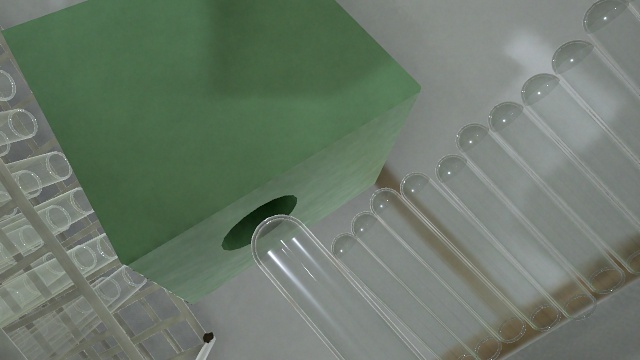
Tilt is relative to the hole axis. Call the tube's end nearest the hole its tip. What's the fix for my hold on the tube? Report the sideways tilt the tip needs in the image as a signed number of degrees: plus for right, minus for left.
7°

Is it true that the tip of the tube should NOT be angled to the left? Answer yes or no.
yes

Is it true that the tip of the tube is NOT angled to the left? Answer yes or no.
no

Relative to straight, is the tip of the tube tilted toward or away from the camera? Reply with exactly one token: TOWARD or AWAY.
TOWARD

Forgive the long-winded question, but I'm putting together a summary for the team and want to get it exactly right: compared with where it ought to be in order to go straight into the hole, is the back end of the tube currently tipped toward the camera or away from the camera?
Away

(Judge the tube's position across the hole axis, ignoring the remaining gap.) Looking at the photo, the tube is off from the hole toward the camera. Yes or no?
Yes

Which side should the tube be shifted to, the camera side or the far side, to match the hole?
The far side, 2.5 mm.

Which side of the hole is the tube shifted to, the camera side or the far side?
The camera side, 2.5 mm.
